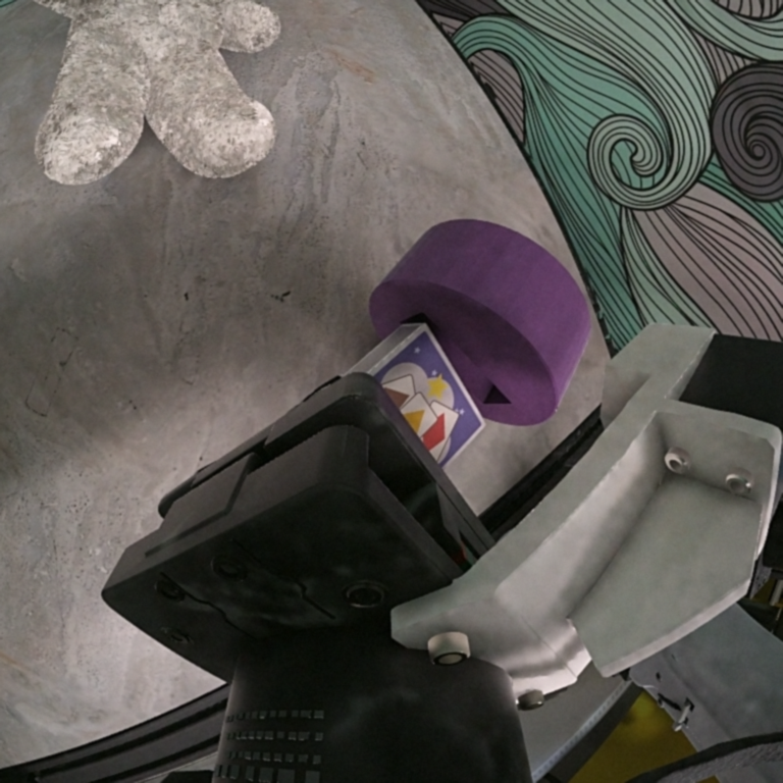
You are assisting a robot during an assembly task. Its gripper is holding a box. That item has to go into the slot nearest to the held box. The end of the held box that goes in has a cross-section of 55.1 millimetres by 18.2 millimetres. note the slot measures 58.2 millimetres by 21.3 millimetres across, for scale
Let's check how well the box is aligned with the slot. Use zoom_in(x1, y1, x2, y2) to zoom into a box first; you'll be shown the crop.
zoom_in(320, 260, 550, 490)
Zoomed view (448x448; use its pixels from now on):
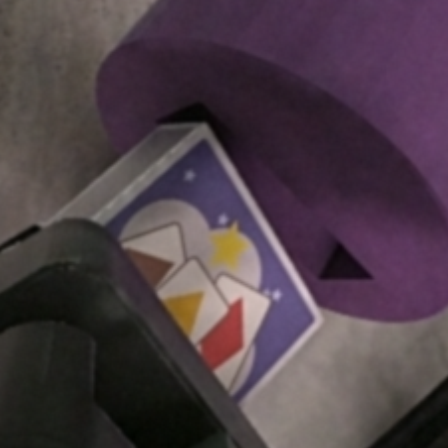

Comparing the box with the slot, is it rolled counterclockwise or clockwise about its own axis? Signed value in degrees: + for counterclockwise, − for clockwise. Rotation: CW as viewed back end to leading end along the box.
-9

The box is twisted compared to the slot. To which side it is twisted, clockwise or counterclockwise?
Clockwise

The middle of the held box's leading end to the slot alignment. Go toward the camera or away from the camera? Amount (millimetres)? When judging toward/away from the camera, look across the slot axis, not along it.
0 mm

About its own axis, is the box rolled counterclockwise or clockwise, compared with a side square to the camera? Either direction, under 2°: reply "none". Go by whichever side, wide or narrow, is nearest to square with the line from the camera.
clockwise

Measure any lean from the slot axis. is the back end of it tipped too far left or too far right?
left

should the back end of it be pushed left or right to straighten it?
right

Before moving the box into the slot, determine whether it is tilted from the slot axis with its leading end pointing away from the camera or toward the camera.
away

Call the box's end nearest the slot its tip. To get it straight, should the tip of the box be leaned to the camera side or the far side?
Lean it 2° to the camera side.

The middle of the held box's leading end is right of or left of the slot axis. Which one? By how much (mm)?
1 mm left

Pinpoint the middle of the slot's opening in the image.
(266, 200)

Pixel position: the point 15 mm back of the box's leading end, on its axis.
(201, 267)

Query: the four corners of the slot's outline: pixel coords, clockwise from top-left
(153, 120), (200, 100), (375, 279), (318, 279)

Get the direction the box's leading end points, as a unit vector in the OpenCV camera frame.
[0.71, -0.65, 0.29]

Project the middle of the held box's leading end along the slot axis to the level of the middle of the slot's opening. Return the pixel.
(264, 198)
